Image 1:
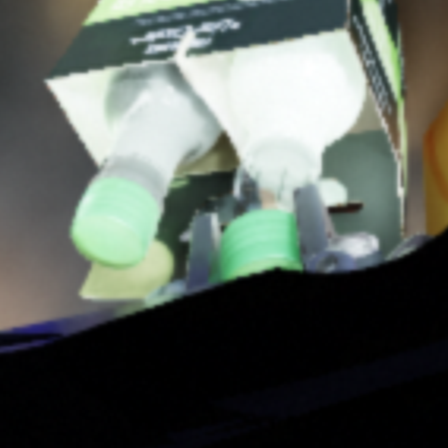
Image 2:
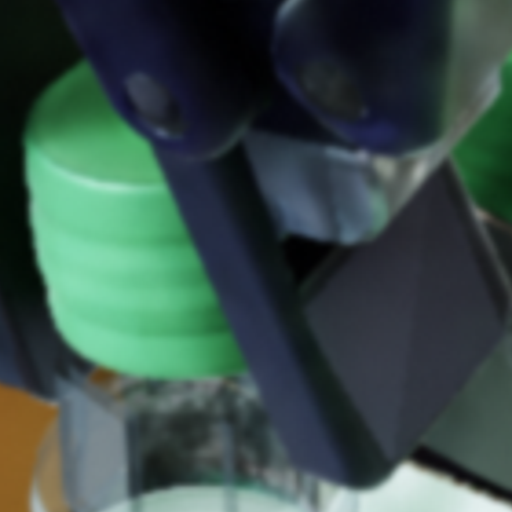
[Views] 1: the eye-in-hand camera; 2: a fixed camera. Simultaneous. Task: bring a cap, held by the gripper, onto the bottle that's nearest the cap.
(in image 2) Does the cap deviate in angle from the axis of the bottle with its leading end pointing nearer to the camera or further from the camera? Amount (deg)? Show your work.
Leading end at [216, 298]
10 mm back along its center line: [196, 187]
If it were straight, that would be at [211, 200]
The difference has a component of 15.8 px further from the camera
At about 8.59 px/mm, that's 15.8 / 8.59 = 1.8 mm
Its back end leans asin(1.8 / 10) = 10° that way, so its leading end points nearer to the camera
Final answer: nearer, 10 degrees
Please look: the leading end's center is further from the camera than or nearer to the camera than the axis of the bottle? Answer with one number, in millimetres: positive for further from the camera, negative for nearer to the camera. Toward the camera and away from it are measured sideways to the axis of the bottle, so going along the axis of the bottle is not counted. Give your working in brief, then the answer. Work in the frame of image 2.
Image 2: leading end at [216, 298], bottle at [186, 338]
Image 1: leading end at [266, 239], bottle at [269, 224]
Let g be the gap along the axis, d the offset away from image 2's camera, and s the offset to the right in image 2
s ≈ 2.5 mm
In image 2 it looks 3.0 mm out along the axis: 0.74 g + 0.67 d = 3.0
In image 1 it looks 0.0 mm across the axis (right is positive): 0.91 d - 0.41 s = 0.0
Solving: g = 3.0 mm, d = 1.1 mm
Final answer: 1.1
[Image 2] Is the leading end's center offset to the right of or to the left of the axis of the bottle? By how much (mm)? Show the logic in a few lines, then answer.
Leading end at [216, 298], bottle at [186, 338]
Gap along the axis ≈ 3.0 mm
Pushed straight on, it lands at [217, 327]
Its miss has a component of 31.9 px to the right
Scale that way ≈ 12.94 px/mm
Offset = 31.9 / 12.94 = 2.5 mm
Final answer: right, 2.5 mm
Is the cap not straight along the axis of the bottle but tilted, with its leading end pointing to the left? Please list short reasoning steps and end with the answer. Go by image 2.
Leading end at [216, 298]
10 mm back along its center line: [196, 187]
If it were straight, that would be at [211, 200]
The difference has a component of 14.5 px to the left
At about 13.09 px/mm, that's 14.5 / 13.09 = 1.1 mm
Its back end leans asin(1.1 / 10) = 6° that way, so its leading end points to the right
Final answer: no
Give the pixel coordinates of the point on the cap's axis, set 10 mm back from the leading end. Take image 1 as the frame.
[268, 266]
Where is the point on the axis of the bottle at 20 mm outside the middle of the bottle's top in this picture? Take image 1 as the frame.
[258, 279]
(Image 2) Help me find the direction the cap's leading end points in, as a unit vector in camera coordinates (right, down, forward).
[0.17, 0.83, 0.53]
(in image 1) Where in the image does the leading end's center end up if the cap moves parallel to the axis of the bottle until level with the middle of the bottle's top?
[268, 231]
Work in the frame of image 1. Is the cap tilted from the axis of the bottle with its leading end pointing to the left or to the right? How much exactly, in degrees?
left, 12 degrees
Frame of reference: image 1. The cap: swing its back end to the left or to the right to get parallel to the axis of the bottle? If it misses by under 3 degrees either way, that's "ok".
left
